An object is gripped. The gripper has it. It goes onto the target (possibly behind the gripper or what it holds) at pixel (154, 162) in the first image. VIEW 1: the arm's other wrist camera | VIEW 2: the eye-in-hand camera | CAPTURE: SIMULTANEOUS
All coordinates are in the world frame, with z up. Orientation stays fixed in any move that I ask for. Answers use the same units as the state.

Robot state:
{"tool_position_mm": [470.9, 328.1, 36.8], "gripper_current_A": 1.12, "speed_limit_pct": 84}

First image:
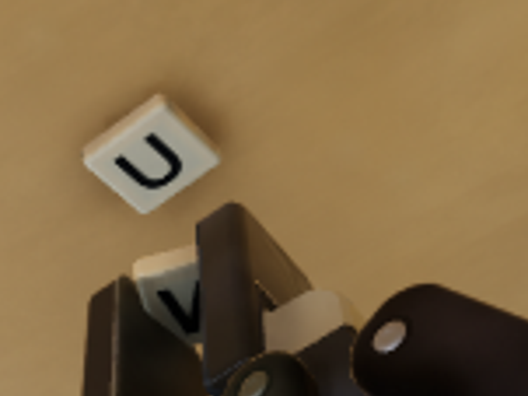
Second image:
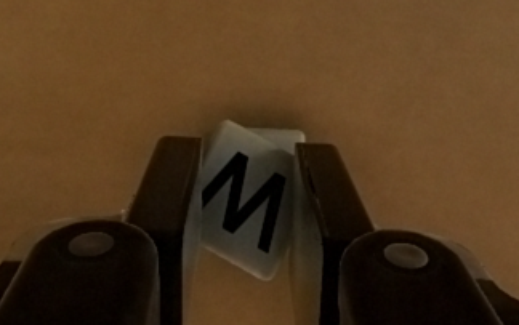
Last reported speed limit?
84%

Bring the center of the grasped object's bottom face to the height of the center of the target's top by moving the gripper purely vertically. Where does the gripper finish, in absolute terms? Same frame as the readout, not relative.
[470.9, 328.1, 6.0]
